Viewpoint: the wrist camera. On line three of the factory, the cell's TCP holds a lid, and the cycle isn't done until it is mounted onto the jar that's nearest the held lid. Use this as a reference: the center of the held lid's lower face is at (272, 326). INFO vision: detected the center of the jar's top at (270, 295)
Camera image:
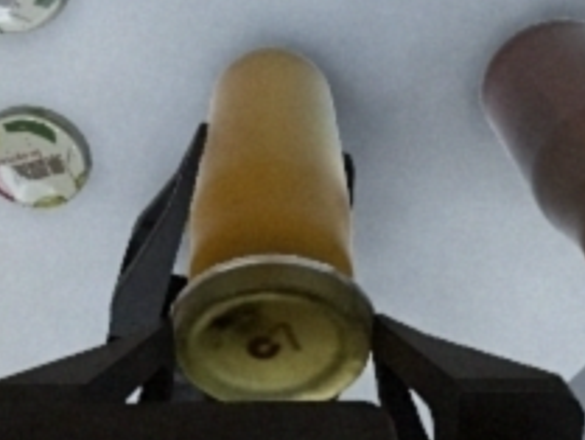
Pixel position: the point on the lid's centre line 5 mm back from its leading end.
(272, 340)
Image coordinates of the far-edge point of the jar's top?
(270, 351)
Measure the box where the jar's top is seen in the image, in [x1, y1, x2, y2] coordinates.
[193, 232, 349, 350]
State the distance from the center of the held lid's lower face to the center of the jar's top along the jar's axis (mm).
15
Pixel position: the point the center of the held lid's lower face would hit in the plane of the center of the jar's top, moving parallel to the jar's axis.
(272, 289)
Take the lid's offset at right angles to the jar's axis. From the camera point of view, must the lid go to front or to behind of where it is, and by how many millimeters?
To behind, 2 mm
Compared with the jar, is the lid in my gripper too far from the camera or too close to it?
It's too close to the camera.
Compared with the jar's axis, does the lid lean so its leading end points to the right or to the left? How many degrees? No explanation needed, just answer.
1° left
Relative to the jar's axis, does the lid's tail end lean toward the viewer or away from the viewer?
Away
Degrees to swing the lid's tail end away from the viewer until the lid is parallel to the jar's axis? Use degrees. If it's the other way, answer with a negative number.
-4
